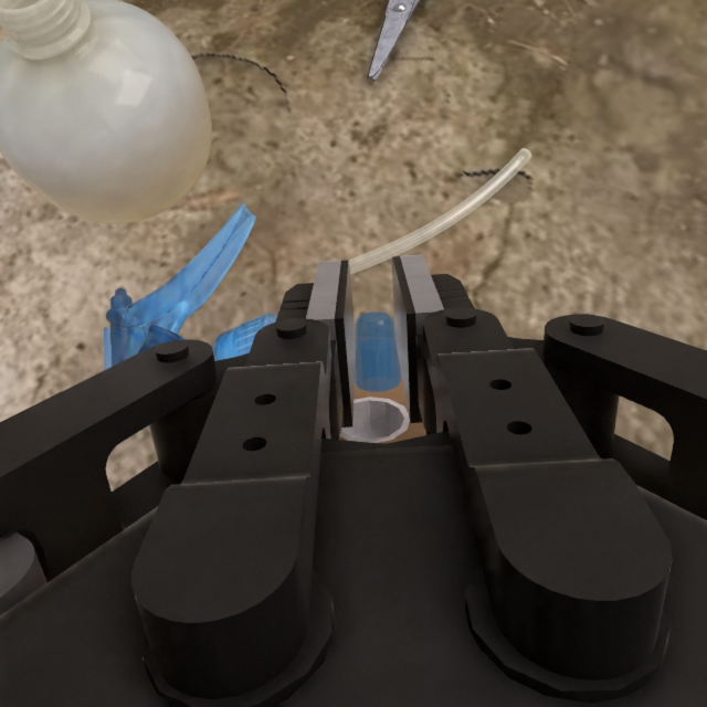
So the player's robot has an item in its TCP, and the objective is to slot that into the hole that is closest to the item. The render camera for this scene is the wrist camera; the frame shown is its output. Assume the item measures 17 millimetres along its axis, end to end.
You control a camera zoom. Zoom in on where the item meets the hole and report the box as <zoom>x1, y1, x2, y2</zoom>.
<zoom>280, 260, 510, 490</zoom>
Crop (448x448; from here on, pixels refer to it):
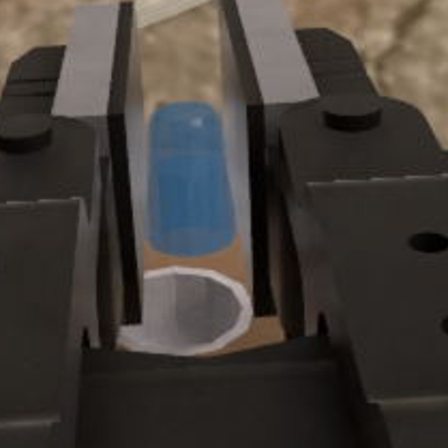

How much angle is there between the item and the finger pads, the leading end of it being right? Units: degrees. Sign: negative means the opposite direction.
0

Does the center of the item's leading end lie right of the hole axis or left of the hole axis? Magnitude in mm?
2 mm right

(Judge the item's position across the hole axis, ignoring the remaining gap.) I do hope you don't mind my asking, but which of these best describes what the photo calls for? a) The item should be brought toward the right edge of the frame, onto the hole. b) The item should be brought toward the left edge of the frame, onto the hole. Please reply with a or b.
b

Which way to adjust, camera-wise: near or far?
Far.

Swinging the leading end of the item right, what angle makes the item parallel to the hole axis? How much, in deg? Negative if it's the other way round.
-1

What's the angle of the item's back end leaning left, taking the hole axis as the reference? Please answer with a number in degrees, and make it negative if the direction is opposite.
+1

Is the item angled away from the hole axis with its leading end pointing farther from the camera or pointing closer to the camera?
Closer

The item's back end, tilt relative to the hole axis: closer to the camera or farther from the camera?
Farther
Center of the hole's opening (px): [175, 309]
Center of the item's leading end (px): [191, 239]
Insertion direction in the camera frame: [0.05, 0.87, 0.49]
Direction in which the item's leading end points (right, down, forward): [0.07, 0.93, 0.36]
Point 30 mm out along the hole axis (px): [165, 103]
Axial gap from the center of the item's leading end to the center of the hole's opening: 12 mm
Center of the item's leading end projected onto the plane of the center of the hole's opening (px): [194, 317]
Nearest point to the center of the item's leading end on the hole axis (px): [172, 232]
